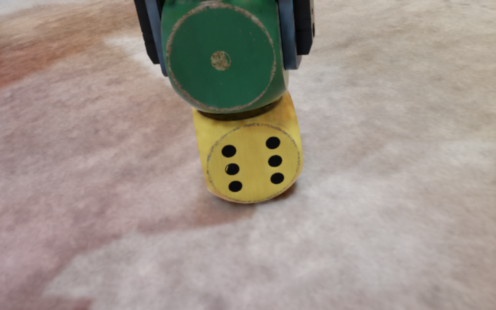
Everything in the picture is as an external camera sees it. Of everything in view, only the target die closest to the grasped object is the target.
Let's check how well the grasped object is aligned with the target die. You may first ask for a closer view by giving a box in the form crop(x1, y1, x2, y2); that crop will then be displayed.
crop(150, 30, 360, 240)
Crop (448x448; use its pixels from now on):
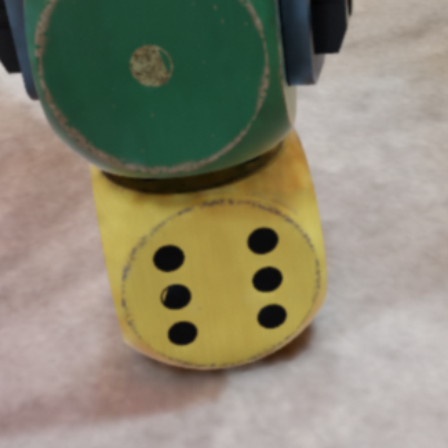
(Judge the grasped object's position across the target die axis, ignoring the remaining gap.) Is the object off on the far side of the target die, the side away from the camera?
No
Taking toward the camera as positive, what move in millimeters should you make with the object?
-5.6 mm
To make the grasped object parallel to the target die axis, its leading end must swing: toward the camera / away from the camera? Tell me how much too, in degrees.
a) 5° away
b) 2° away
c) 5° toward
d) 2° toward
a
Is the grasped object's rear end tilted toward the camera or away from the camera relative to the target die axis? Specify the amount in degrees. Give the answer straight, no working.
away, 5°
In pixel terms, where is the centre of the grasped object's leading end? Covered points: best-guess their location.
x=187, y=136
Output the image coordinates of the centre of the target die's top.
x=192, y=143
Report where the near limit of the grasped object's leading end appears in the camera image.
x=193, y=178
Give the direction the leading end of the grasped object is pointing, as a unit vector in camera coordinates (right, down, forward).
[0.13, 0.87, 0.48]
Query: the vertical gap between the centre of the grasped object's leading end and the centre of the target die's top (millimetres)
4.8 mm
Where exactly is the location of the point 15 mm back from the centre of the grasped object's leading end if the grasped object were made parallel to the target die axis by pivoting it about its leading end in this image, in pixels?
x=177, y=75
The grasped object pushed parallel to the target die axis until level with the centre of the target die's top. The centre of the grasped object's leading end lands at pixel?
x=190, y=155
